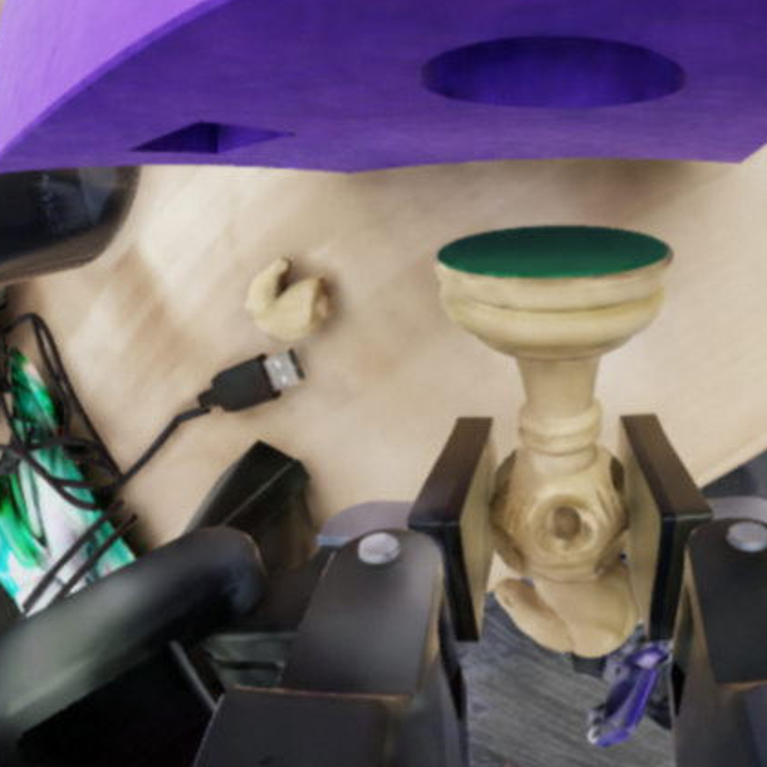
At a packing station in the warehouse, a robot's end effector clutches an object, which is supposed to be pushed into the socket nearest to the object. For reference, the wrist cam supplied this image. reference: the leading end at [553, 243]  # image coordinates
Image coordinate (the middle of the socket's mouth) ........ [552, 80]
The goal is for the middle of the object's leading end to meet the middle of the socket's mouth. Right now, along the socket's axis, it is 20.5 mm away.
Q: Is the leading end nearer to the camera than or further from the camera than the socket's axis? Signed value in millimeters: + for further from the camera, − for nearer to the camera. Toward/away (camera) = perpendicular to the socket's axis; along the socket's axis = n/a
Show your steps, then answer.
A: Leading end at [553, 243], socket at [552, 80]
Gap along the axis ≈ 20.5 mm
Pushed straight in, it lands at [555, 90]
Its miss has a component of 9.8 px further from the camera
Scale that way ≈ 2.01 px/mm
Offset = 9.8 / 2.01 = 4.9 mm
So: 4.9
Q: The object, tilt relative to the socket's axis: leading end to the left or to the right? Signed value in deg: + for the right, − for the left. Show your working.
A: Leading end at [553, 243]
50 mm back along its center line: [562, 530]
If it were straight, that would be at [556, 559]
The difference has a component of 7.6 px to the right
At about 5.86 px/mm, that's 7.6 / 5.86 = 1.3 mm
Its back end leans asin(1.3 / 50) = 1° that way, so its leading end points to the left
So: -1
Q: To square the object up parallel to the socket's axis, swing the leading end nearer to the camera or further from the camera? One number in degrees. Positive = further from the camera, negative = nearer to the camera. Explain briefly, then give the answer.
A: Leading end at [553, 243]
50 mm back along its center line: [562, 530]
If it were straight, that would be at [556, 559]
The difference has a component of 26.0 px further from the camera
At about 3.48 px/mm, that's 26.0 / 3.48 = 7.5 mm
Its back end leans asin(7.5 / 50) = 9° that way, so its leading end points nearer to the camera
So: 9
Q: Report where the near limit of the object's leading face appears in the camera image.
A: [554, 274]
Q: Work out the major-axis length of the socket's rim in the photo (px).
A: 269 px
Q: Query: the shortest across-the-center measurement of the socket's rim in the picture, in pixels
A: 72 px
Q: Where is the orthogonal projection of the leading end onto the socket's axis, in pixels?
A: [549, 245]
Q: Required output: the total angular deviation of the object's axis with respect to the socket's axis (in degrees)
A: 9°
